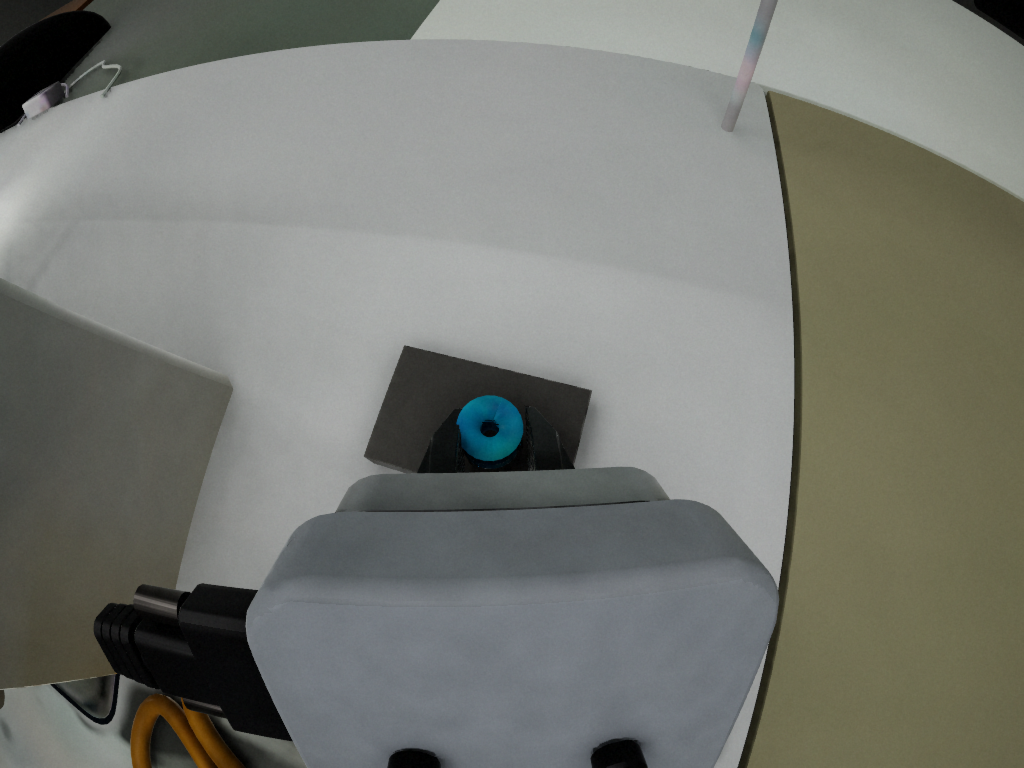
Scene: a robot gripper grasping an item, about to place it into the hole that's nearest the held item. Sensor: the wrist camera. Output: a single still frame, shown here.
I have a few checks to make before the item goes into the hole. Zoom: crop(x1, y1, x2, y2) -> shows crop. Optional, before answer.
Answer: crop(440, 400, 550, 510)
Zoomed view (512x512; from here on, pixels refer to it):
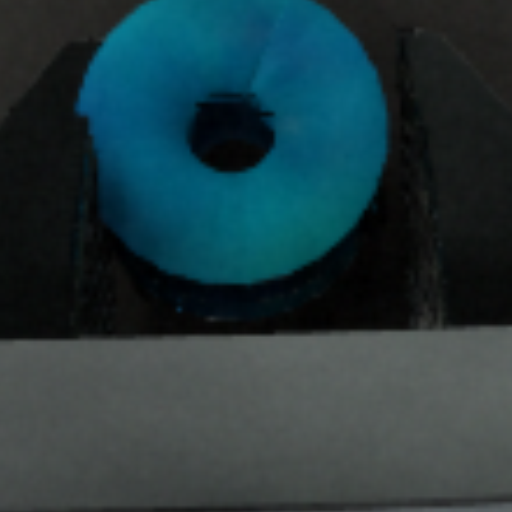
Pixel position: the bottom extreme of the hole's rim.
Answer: [247, 346]
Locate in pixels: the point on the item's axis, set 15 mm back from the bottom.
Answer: [231, 133]
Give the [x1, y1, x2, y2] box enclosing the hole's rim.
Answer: [109, 75, 387, 345]
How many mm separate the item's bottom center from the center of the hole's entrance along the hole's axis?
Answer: Can't tell exactly from nearly end-on: probably 0 to 17 mm. A side view would settle it.
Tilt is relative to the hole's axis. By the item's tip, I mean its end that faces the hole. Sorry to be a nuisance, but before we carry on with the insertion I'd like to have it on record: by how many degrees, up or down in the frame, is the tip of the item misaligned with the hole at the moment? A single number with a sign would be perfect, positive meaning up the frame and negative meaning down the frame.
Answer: +2°
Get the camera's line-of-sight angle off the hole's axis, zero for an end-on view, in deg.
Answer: 15°
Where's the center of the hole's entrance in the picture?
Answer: [248, 208]
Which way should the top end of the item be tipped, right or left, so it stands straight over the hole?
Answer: It should be tipped left.
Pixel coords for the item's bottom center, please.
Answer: [235, 180]
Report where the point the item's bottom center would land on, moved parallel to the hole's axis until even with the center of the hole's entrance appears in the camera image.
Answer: [246, 210]
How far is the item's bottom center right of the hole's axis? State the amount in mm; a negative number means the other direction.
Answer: 0
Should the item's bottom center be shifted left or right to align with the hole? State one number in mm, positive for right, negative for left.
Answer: 0
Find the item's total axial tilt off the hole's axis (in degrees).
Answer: 5°
